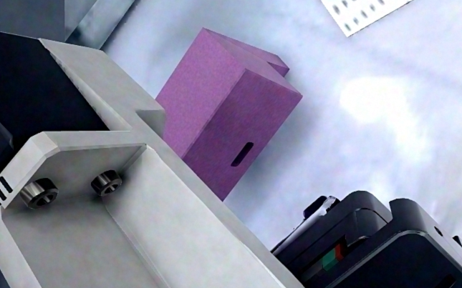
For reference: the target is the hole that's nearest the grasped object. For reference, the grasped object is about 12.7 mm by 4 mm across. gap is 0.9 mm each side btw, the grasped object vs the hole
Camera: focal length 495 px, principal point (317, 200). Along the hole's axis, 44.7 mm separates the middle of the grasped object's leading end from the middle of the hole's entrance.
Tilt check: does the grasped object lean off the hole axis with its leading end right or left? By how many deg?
9.1° right

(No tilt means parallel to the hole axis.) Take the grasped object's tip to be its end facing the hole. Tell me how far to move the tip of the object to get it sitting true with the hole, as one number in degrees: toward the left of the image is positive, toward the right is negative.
9.1°

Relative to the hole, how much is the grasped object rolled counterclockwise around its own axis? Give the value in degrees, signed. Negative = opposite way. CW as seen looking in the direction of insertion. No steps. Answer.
-0.8

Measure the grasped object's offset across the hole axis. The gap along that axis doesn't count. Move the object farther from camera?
Yes

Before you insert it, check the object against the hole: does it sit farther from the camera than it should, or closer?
Closer

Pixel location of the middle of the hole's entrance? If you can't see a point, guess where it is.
(242, 154)

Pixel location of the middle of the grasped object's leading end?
(313, 203)

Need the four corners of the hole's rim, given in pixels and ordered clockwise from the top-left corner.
(247, 141), (255, 143), (237, 167), (229, 165)

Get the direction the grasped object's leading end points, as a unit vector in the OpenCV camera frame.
[-0.54, -0.78, 0.31]

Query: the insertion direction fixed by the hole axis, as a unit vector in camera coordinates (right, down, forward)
[-0.65, -0.67, 0.35]

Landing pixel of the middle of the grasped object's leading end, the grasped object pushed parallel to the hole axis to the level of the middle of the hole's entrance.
(248, 135)
